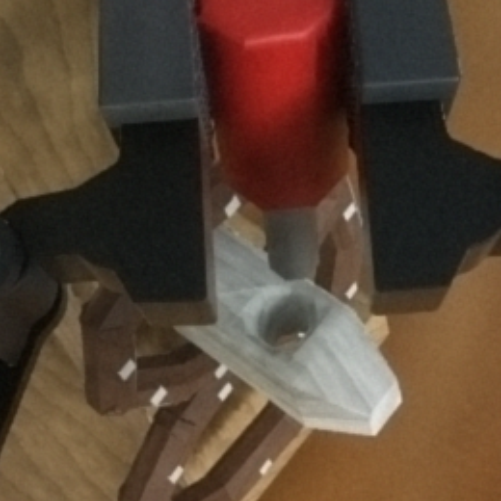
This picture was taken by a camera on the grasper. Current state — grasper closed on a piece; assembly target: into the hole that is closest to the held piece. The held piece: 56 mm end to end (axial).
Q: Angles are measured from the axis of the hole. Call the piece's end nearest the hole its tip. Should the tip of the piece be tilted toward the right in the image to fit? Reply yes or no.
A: yes

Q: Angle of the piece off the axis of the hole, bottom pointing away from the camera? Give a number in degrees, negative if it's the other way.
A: +6
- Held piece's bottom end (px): (294, 271)
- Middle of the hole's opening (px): (280, 317)
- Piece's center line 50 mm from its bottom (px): (271, 22)
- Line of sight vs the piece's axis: 26 deg
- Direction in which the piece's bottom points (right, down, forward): [0.14, 0.60, 0.79]
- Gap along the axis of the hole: 10.4 mm
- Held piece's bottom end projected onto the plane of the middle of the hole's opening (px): (307, 312)
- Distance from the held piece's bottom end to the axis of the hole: 3.6 mm
